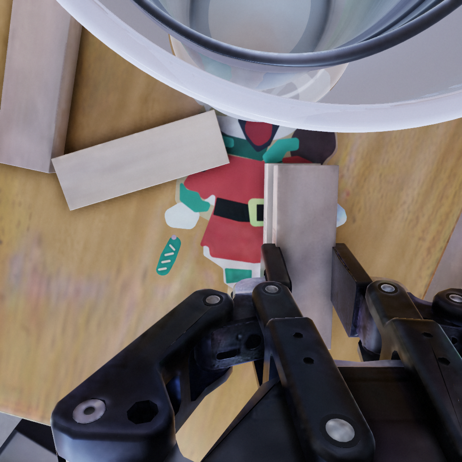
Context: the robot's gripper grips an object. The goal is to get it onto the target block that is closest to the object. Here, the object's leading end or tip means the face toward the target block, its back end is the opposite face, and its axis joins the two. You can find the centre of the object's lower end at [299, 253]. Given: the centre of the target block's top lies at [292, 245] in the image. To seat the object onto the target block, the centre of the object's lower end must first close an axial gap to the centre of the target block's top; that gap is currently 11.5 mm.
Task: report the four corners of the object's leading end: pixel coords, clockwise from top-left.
[273, 165], [330, 165], [323, 335], [270, 335]

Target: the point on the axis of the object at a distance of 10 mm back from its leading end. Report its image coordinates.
[303, 258]

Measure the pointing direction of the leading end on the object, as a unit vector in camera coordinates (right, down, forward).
[-0.01, -0.15, 0.99]

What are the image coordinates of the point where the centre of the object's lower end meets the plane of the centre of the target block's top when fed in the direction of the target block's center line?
[294, 247]

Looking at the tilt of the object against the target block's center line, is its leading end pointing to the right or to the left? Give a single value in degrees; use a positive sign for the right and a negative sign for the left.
1

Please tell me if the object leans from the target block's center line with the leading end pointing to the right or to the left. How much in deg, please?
1° right

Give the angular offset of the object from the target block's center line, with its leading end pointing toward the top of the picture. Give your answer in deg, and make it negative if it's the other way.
-1

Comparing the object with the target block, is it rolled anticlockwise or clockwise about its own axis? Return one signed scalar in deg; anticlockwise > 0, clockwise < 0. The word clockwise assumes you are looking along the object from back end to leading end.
0
